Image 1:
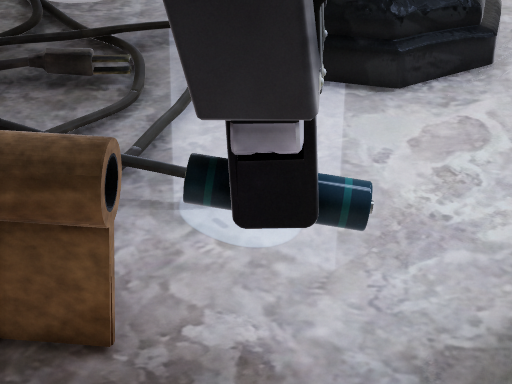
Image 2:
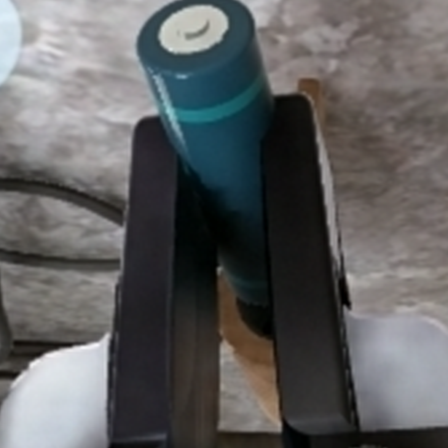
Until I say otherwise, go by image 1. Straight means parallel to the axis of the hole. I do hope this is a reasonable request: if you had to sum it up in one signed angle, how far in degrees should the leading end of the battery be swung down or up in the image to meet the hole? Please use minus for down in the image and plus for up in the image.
-5°
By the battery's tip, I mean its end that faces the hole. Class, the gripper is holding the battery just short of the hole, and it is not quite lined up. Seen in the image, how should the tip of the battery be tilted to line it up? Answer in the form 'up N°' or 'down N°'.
down 5°
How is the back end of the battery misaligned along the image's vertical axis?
Tilted down
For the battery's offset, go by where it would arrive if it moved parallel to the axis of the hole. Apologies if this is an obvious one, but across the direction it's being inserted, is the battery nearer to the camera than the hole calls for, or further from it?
nearer
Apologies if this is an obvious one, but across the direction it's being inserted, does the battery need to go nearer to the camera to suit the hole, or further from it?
further
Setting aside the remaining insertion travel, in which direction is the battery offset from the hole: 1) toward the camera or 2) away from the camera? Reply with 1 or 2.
1
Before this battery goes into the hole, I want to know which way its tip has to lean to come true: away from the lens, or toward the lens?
Away from the lens
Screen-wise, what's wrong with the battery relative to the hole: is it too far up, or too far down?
It's too far up on the screen.
